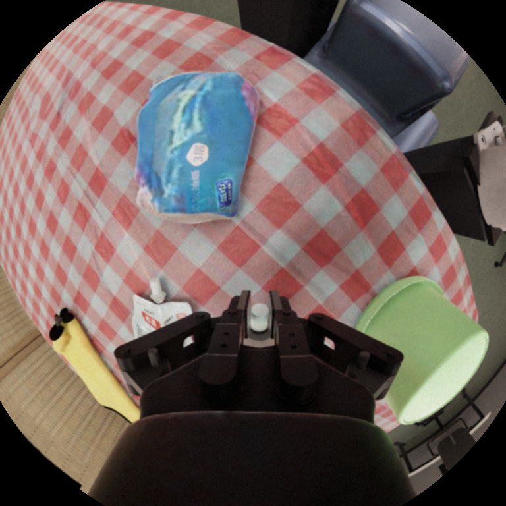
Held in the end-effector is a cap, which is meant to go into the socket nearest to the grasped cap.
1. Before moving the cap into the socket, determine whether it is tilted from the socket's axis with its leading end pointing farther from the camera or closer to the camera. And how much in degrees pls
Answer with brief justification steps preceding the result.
If it were straight, the cap would be seen about 31° from end-on
It's seen about 37° from end-on
Its tail end leans 37 - 31 = 6° farther from the camera, so its leading end points closer to the camera
Answer: Closer, 6 degrees
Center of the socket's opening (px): (259, 325)
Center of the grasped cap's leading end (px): (258, 324)
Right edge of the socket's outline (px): (268, 325)
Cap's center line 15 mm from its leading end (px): (259, 312)
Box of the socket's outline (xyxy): [249, 317, 268, 334]
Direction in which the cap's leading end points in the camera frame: [-0.03, 0.84, 0.54]
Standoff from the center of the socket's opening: 1.0 mm
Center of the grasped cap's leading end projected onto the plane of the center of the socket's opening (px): (258, 325)
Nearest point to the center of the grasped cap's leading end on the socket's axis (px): (259, 325)
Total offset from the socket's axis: 0.7 mm
